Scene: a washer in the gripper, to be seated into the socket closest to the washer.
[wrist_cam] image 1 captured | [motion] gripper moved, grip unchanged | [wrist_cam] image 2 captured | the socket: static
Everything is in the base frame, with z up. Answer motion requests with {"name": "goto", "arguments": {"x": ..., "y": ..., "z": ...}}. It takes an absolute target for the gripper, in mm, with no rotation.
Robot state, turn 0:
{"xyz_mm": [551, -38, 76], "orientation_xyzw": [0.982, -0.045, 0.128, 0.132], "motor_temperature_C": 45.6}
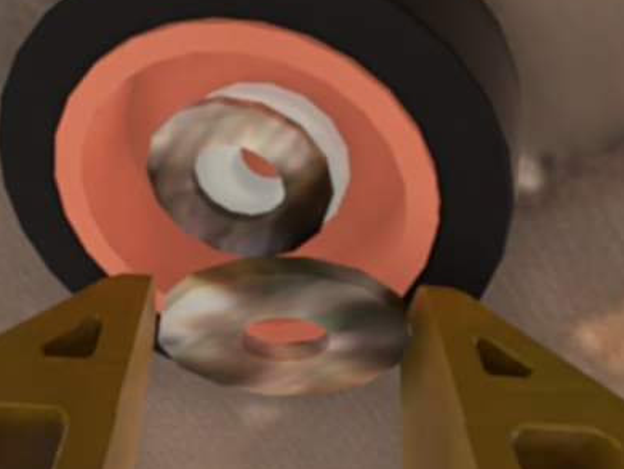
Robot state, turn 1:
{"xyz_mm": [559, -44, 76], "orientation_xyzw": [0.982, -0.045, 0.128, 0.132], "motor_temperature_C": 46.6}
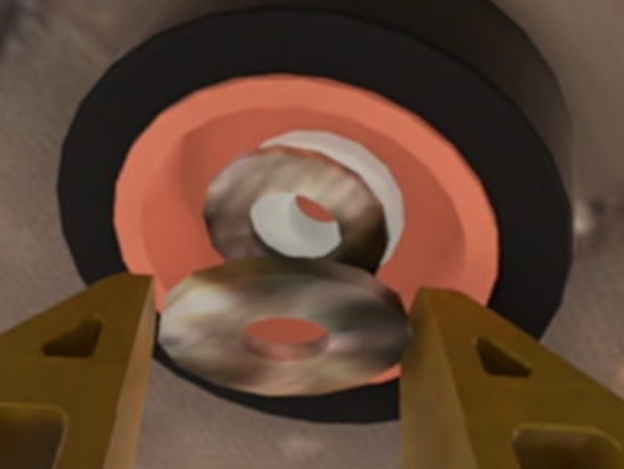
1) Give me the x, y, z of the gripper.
[559, -44, 76]
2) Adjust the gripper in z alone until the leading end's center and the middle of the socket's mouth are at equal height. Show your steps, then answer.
Now at [559, -44, 76]
Move by [0, 0, -12]
x: 559 + 0 = 559
y: -44 + 0 = -44
z: 76 - 12 = 64
So: {"name": "goto", "arguments": {"x": 559, "y": -44, "z": 64}}
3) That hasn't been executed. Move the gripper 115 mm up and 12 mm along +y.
{"name": "goto", "arguments": {"x": 559, "y": -32, "z": 191}}
